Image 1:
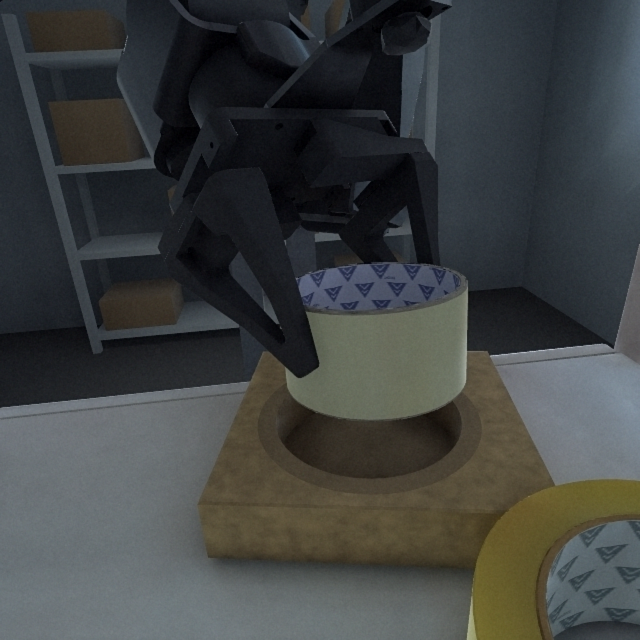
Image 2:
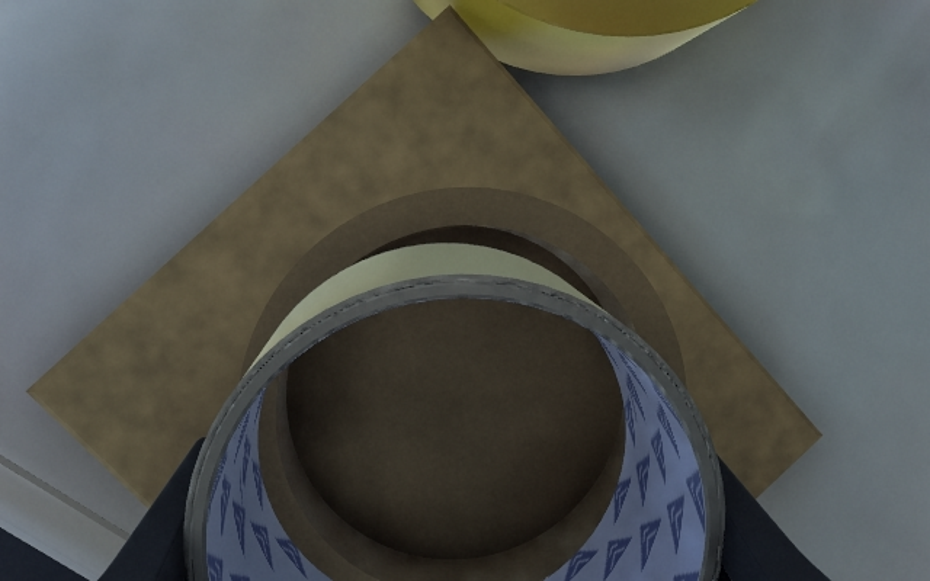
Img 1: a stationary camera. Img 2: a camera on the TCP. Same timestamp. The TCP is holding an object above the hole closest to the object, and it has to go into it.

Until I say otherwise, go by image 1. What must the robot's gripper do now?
Swing the object's back end 2 degrees to the right and 4 degrees nearer to the camera, pivoting on its leading end. Move the object 3.7 mm to the left and 6.0 mm nearer to the camera. Then slide it straight in.
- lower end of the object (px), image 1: (374, 375)
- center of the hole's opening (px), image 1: (366, 414)
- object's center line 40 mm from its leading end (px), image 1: (370, 294)
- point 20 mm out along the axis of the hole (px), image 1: (366, 377)
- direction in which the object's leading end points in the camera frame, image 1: [0.08, 0.94, 0.32]
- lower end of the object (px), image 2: (445, 441)
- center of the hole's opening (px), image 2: (468, 415)
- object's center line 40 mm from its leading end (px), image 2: (459, 528)
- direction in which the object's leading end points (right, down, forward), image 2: [-0.08, -0.16, 0.98]
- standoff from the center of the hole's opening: 17.5 mm
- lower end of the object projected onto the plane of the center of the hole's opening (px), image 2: (438, 421)
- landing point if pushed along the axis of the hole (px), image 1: (374, 407)
